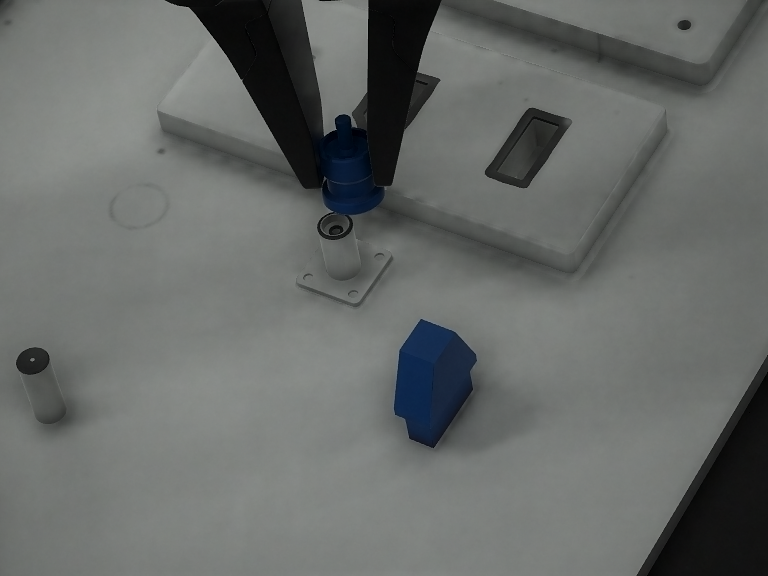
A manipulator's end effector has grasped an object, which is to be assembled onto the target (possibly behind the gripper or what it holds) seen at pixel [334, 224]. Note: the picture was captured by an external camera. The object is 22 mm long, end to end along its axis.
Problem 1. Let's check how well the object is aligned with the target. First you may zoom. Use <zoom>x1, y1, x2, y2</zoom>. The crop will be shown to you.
<zoom>280, 50, 500, 270</zoom>
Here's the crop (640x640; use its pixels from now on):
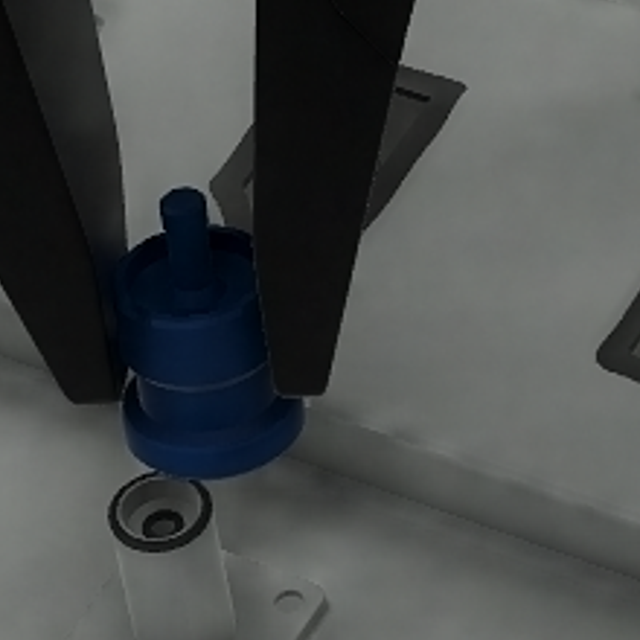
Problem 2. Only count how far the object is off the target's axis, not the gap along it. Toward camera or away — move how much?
1.9 mm away from the camera.
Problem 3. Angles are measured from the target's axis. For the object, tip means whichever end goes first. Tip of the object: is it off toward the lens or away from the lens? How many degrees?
Toward the lens, 11°
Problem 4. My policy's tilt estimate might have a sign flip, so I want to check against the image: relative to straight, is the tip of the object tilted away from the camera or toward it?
The tip is tilted toward the camera.
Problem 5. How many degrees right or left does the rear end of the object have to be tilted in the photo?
2° left.
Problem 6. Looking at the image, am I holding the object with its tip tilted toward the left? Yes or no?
Yes
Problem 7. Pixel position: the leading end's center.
x=215, y=427
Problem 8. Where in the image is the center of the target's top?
x=159, y=507
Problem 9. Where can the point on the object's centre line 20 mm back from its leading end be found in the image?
x=183, y=223
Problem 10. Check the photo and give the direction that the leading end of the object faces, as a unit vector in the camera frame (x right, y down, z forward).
[0.12, 0.77, 0.63]
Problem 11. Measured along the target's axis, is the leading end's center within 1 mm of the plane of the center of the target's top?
No
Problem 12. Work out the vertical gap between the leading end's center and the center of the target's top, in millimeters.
10.1 mm
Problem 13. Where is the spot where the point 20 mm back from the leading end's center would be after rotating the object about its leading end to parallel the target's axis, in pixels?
x=180, y=257
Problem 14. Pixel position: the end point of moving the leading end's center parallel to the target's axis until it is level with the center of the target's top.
x=232, y=510
